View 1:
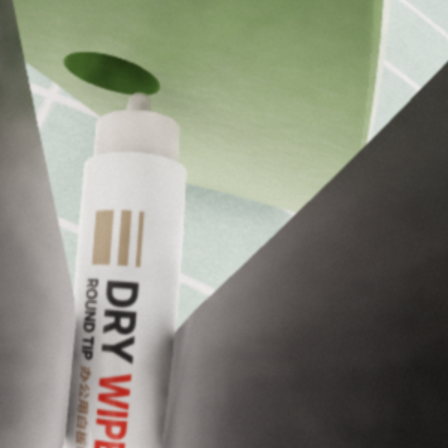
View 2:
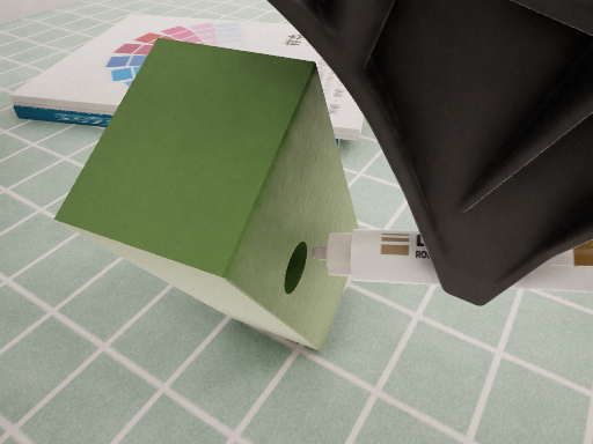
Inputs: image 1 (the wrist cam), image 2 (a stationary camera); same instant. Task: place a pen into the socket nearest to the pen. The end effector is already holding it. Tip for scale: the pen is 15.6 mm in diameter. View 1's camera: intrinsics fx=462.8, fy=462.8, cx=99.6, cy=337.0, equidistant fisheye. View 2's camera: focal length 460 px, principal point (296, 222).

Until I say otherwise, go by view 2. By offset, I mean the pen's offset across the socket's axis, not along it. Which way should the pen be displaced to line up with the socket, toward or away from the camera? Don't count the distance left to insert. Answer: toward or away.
toward

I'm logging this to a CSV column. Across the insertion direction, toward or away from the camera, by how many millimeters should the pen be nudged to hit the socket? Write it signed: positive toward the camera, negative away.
2.0

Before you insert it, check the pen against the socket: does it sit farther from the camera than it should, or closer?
Farther

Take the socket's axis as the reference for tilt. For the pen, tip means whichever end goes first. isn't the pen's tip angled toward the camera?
yes

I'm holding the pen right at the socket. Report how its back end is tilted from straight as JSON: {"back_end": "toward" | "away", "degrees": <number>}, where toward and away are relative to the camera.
{"back_end": "away", "degrees": 2}

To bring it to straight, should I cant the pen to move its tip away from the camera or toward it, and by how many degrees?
Tip away from the camera, 2°

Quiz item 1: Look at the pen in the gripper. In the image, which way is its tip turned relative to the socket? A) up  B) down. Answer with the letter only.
B

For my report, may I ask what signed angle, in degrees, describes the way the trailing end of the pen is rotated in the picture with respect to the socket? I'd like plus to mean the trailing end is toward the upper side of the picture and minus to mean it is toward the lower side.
+14°

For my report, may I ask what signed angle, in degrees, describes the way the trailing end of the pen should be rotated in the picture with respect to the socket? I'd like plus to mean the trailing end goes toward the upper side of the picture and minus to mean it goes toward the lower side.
-14°

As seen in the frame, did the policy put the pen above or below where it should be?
Above

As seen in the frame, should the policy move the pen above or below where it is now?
Below

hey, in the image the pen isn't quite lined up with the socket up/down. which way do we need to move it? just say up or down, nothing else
down
